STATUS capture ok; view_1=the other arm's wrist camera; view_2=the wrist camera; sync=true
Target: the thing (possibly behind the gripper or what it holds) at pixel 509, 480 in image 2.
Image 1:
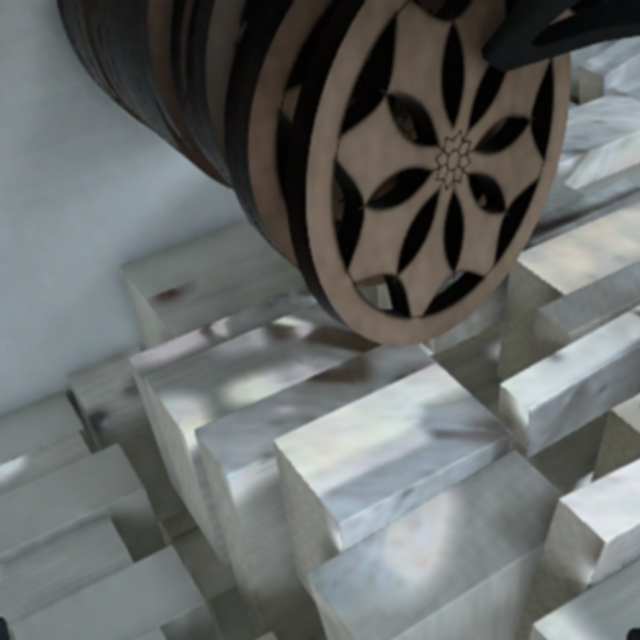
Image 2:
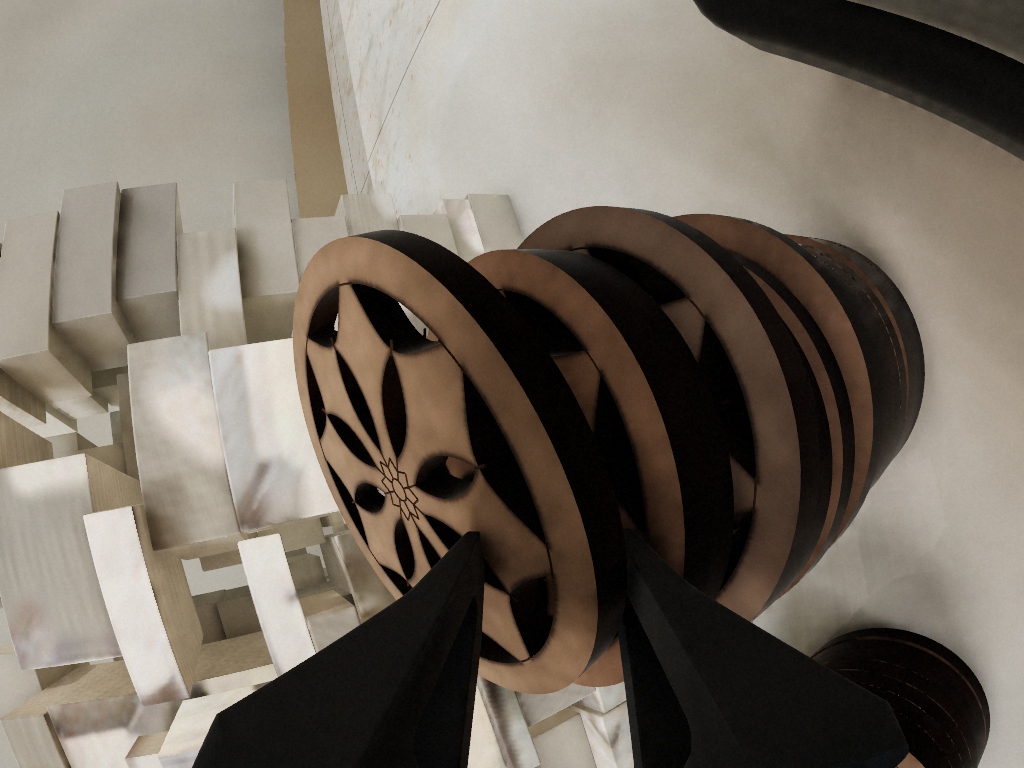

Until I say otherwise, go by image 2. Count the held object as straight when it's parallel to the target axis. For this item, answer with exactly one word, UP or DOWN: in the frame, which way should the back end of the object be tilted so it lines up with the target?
UP
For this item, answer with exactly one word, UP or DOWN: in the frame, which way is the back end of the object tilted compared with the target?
DOWN
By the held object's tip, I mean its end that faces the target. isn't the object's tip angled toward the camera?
no
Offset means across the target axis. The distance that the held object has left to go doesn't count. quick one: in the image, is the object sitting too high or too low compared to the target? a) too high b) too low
a
